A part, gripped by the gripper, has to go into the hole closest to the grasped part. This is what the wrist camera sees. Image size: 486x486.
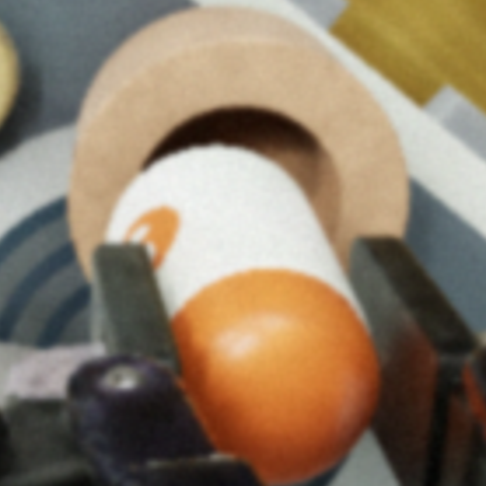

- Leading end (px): (208, 241)
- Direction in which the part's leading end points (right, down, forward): [-0.03, -0.33, 0.94]
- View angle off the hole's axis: 18 degrees
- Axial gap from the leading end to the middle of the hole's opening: 7.7 mm
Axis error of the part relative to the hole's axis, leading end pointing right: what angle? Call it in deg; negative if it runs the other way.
-4
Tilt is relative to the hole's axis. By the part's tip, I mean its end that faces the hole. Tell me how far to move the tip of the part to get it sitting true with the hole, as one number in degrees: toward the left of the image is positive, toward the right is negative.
-4°
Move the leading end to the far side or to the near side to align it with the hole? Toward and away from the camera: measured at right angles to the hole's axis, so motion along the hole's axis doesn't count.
Near side
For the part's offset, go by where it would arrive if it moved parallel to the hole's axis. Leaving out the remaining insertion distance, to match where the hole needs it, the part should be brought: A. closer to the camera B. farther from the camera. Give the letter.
A
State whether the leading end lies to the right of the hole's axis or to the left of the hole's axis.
Left
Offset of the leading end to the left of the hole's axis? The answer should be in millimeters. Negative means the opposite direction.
6.1
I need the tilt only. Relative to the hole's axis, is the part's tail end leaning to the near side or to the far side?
Far side
